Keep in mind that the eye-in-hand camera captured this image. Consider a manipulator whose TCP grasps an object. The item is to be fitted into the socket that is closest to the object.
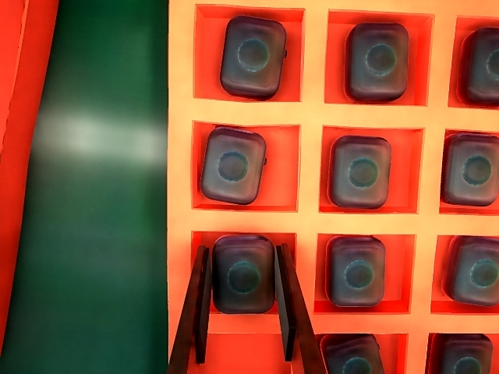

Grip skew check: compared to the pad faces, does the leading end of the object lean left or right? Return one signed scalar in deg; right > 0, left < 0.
0

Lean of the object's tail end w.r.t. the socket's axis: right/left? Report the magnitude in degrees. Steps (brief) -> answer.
Leading end at [243, 271]
10 mm back along its center line: [243, 276]
If it were straight, that would be at [243, 277]
The difference has a component of 0.2 px left
At about 1.63 px/mm, that's 0.2 / 1.63 = 0.1 mm
Its tail end leans asin(0.1 / 10) = 1° that way, so its leading end points right
Answer: left, 1 degree

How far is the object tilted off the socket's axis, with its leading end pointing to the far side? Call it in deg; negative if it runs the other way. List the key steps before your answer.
Leading end at [243, 271]
10 mm back along its center line: [243, 276]
If it were straight, that would be at [243, 277]
The difference has a component of 1.0 px to the near side
At about 1.58 px/mm, that's 1.0 / 1.58 = 0.6 mm
Its tail end leans asin(0.6 / 10) = 3° that way, so its leading end points to the far side
Answer: 3
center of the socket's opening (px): [244, 273]
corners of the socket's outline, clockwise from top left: [192, 230], [297, 233], [293, 313], [191, 312]
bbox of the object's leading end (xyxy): [213, 233, 273, 308]
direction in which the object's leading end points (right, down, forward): [-0.02, -0.02, 1.00]
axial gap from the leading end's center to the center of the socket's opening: 2.3 mm
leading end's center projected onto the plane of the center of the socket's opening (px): [243, 269]
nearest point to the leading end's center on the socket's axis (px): [244, 274]
